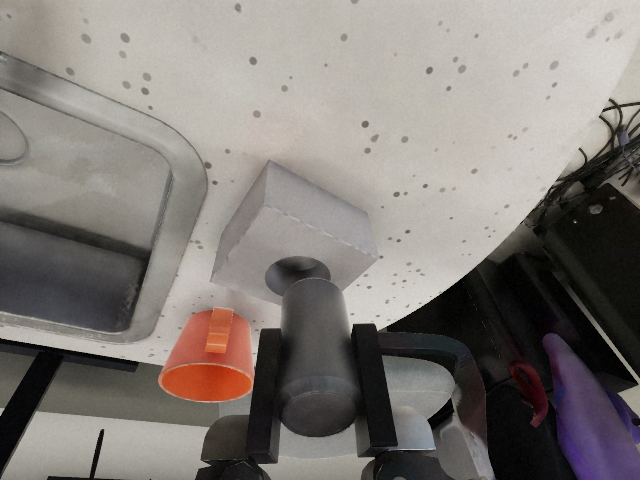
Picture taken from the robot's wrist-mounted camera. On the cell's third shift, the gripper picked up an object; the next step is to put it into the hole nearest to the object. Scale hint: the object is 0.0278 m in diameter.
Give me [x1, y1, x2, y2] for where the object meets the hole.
[140, 220, 400, 480]
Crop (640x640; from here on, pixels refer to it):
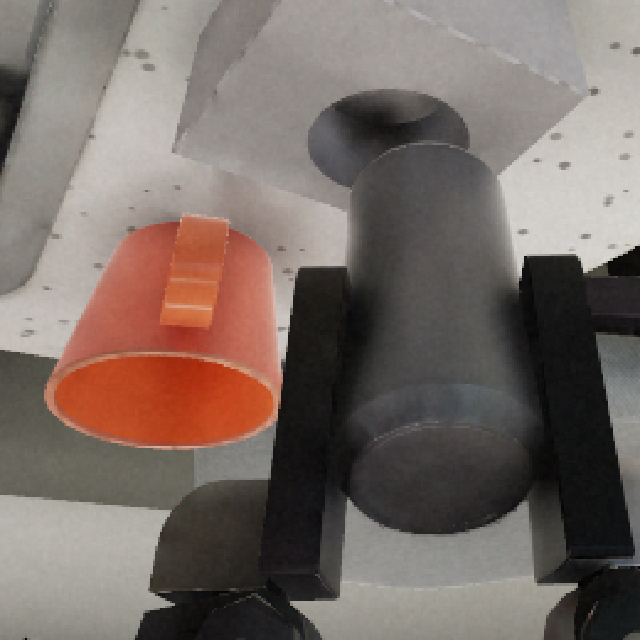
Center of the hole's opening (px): [388, 145]
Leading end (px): [426, 193]
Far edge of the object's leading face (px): [426, 245]
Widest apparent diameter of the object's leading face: 137 px
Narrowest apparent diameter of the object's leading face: 108 px
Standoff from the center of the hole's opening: 10 mm
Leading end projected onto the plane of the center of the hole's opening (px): [423, 150]
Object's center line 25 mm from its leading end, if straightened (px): [432, 322]
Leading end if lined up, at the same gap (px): [389, 188]
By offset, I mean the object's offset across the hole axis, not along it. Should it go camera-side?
Yes.
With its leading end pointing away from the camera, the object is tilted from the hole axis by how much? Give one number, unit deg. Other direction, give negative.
14.4
